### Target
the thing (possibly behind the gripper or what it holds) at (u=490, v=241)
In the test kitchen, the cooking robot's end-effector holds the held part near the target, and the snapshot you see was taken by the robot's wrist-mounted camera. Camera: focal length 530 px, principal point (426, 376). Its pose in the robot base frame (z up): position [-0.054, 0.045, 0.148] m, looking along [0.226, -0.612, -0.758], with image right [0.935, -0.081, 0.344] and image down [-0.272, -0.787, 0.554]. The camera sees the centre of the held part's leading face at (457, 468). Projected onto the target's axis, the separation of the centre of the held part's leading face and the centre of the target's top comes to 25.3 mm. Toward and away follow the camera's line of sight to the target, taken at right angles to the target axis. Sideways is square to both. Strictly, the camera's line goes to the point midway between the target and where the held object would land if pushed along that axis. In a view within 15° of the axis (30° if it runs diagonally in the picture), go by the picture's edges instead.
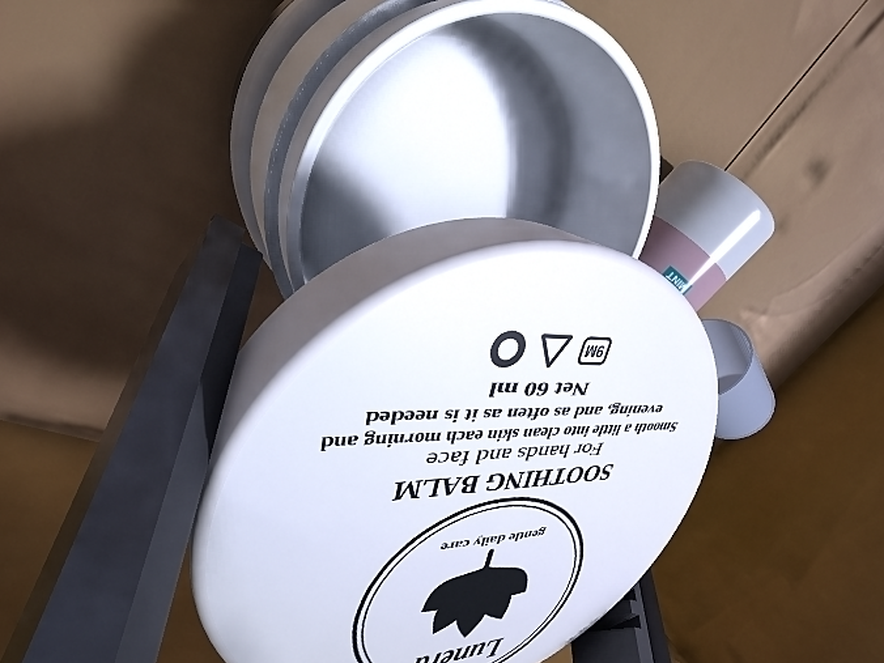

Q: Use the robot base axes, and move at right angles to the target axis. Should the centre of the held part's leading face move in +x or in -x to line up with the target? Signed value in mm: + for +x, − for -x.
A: 17.4
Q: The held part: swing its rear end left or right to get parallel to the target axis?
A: left
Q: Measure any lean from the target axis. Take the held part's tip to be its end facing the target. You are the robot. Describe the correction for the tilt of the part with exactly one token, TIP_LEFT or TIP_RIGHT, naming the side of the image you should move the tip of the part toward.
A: TIP_RIGHT
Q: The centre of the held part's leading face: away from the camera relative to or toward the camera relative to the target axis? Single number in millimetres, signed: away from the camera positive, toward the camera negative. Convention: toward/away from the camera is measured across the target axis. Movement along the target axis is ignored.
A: 9.2
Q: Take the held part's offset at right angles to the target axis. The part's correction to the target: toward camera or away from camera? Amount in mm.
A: Toward camera, 9.2 mm.
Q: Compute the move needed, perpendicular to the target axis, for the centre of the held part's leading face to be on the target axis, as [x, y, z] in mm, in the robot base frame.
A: [17.4, 20.5, 0.0]
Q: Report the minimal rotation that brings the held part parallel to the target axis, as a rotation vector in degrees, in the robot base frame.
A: [7, -3, 0]
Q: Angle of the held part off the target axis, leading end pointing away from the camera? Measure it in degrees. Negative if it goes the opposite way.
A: 5
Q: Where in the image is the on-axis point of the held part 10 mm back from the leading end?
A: (491, 514)
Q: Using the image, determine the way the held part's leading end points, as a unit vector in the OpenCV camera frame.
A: [-0.37, -0.44, 0.82]
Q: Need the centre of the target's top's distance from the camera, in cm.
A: 8.9 cm
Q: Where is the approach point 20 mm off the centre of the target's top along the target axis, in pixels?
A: (556, 295)
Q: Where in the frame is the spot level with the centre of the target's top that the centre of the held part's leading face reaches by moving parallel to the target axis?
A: (402, 370)
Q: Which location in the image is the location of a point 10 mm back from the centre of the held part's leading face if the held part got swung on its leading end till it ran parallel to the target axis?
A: (488, 522)
